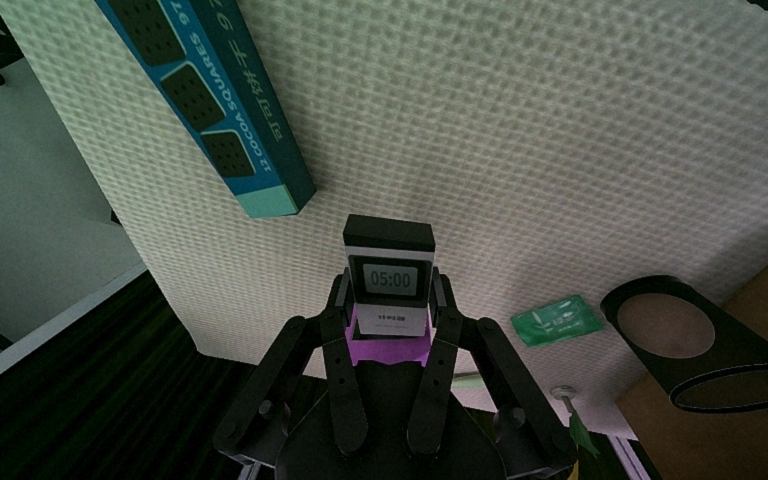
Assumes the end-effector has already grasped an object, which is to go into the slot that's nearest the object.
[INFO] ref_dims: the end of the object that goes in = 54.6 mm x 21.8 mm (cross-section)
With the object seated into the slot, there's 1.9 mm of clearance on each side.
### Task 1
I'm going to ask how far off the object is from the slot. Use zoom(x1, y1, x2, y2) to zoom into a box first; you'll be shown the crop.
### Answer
zoom(310, 210, 500, 400)
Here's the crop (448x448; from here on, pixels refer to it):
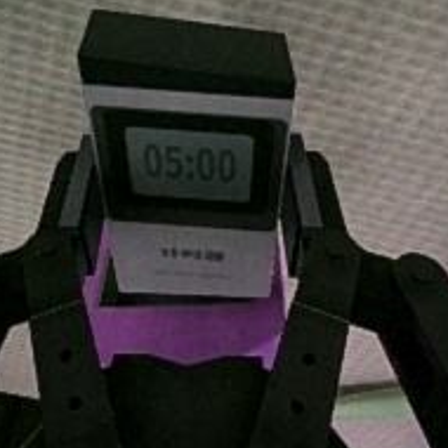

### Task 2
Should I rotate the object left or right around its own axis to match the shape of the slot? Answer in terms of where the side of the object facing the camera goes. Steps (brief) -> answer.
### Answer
Across its leading end, its midline runs from (121, 265) to (266, 270)
Matched to the slot, that would run from (122, 262) to (266, 273)
So it's rolled about 2° right
Answer: Left

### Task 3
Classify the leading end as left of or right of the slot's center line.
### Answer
Right

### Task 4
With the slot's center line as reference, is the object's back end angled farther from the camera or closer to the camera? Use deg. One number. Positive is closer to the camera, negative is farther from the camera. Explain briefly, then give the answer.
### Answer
Leading end at (193, 268)
50 mm back along its center line: (197, 176)
If it were straight, that would be at (166, 174)
The difference has a component of 10.0 px closer to the camera
At about 2.24 px/mm, that's 10.0 / 2.24 = 4.5 mm
Its back end leans asin(4.5 / 50) = 5° that way, so its leading end points farther from the camera
Answer: +5

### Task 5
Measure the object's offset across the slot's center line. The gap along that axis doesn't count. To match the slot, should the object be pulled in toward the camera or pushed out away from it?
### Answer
Pushed out

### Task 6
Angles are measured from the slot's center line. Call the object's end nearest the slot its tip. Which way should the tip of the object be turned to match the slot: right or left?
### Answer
Right
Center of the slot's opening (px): (174, 274)
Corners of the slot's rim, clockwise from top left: (111, 251), (246, 244), (247, 301), (99, 306)
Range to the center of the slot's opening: 22.8 cm
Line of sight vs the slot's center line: 36 deg
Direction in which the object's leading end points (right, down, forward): [0.00, 0.80, 0.60]
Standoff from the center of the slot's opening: 13.9 mm
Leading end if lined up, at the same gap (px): (167, 253)
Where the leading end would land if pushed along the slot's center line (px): (200, 289)
